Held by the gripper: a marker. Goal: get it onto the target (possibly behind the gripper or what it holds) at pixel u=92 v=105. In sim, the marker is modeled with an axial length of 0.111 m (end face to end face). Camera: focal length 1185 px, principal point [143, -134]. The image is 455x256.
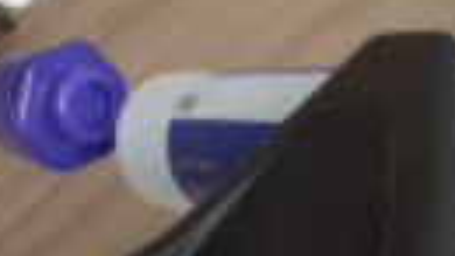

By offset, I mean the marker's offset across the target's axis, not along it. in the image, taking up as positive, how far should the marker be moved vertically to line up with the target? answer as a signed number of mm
+4.1 mm
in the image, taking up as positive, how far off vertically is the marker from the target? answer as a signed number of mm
-4.1 mm
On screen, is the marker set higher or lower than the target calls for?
lower
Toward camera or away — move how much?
5.6 mm toward the camera.
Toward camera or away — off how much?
5.6 mm away from the camera.
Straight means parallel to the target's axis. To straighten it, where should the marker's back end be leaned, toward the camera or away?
It should be leaned away from the camera.
